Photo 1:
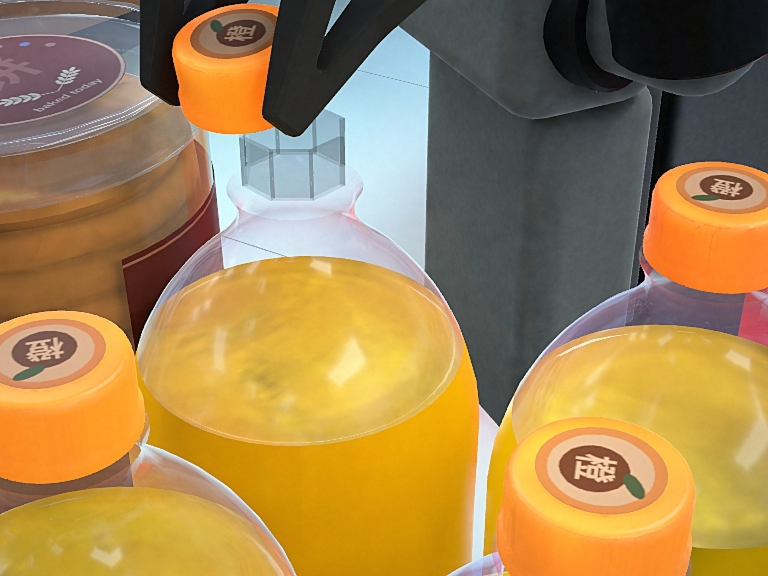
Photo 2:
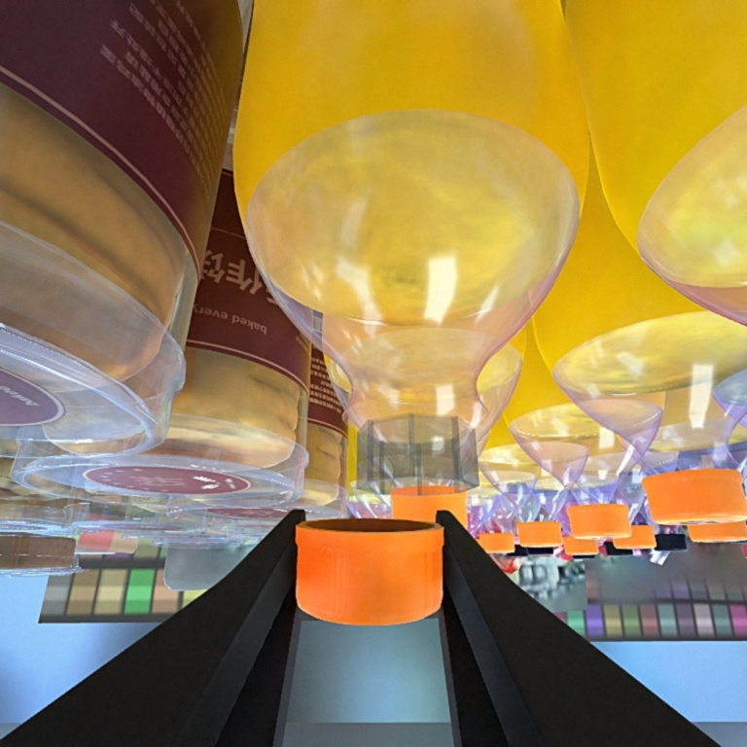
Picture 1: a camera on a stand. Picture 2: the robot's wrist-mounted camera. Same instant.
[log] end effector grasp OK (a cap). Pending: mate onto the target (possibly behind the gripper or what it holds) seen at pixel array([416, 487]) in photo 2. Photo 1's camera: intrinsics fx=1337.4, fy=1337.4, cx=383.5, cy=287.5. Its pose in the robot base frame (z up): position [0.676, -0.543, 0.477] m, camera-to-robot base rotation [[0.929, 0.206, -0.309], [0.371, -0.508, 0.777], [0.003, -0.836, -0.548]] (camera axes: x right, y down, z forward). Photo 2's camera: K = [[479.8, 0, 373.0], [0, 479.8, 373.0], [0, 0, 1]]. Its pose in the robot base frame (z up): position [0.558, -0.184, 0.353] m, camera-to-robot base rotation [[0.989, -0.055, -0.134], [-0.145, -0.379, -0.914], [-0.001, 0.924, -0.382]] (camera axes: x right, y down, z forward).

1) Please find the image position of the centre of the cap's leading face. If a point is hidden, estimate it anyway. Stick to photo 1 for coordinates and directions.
(248, 94)
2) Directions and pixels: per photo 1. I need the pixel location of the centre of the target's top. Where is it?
(292, 127)
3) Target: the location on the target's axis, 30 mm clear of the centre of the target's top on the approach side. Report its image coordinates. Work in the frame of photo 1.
(288, 5)
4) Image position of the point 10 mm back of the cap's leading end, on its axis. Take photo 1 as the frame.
(241, 57)
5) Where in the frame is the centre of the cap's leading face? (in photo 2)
(370, 524)
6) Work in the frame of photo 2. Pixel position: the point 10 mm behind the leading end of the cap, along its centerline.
(369, 574)
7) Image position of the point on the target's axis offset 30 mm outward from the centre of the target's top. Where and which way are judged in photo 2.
(422, 647)
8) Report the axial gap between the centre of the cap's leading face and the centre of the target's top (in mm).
7.3
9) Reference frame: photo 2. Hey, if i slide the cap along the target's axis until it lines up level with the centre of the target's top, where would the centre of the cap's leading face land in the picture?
(370, 489)
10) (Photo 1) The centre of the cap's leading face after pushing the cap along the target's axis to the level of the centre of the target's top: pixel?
(250, 122)
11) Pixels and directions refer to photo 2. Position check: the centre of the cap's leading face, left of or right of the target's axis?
left
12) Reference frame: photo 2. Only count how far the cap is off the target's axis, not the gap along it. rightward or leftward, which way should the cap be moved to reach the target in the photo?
rightward
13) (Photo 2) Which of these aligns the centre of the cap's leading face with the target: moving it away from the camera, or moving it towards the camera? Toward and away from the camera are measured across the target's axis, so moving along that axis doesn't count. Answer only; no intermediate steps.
towards
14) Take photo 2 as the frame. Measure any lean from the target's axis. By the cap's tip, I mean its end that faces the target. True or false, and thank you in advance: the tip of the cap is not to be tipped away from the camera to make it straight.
False
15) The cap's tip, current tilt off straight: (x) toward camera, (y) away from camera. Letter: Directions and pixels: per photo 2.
x
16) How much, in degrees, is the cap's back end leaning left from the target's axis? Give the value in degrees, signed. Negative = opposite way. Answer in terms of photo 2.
1
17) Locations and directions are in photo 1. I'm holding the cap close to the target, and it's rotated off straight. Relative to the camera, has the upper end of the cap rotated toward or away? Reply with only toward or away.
toward
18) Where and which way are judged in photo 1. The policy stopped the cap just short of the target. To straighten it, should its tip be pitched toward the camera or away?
Its tip should be pitched toward the camera.
